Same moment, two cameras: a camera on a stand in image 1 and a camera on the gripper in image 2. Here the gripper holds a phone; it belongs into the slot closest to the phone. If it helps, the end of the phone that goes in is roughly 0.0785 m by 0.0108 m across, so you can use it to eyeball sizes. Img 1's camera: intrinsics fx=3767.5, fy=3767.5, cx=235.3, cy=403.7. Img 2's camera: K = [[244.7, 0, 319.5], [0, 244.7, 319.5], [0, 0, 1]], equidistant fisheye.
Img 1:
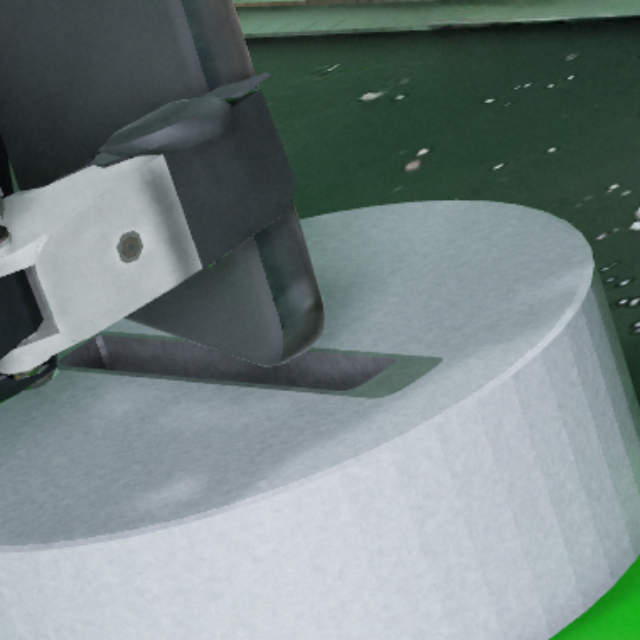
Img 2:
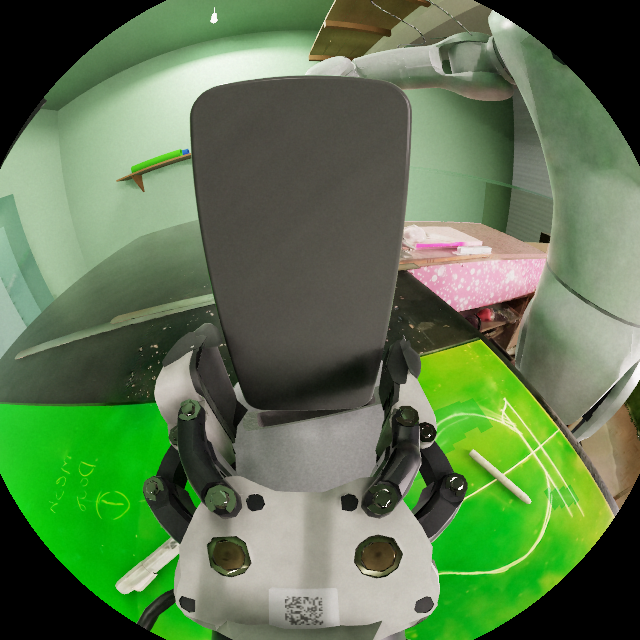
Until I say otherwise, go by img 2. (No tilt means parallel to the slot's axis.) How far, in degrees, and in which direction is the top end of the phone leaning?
3° to the right

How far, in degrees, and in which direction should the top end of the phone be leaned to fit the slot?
3° to the left

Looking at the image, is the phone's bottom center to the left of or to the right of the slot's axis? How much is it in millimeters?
4.7 mm left

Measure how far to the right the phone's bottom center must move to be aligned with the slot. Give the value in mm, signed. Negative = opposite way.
4.7

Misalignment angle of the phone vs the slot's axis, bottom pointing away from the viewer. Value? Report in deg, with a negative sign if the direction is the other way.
1

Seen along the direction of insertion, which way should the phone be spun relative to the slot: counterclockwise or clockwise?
It should be spun counterclockwise.

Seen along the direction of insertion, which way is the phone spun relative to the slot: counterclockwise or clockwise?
It's spun clockwise.
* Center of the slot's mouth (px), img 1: [218, 361]
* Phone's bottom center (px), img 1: [192, 327]
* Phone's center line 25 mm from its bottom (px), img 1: [150, 198]
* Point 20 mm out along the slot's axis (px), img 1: [182, 257]
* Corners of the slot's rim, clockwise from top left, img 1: [50, 364], [98, 334], [401, 358], [352, 392]
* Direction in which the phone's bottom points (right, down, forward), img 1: [0.28, 0.87, 0.40]
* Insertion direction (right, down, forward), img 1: [0.31, 0.89, 0.34]
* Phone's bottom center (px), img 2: [308, 405]
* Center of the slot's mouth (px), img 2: [316, 409]
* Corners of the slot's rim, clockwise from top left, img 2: [256, 412], [371, 389], [377, 402], [257, 427]
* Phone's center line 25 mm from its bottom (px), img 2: [307, 379]
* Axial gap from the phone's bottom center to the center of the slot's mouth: 6.0 mm
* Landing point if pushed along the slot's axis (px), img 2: [309, 410]
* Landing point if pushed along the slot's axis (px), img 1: [203, 359]

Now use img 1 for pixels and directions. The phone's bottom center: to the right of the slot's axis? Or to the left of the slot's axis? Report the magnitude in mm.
2.3 mm left

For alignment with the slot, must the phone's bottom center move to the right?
Yes
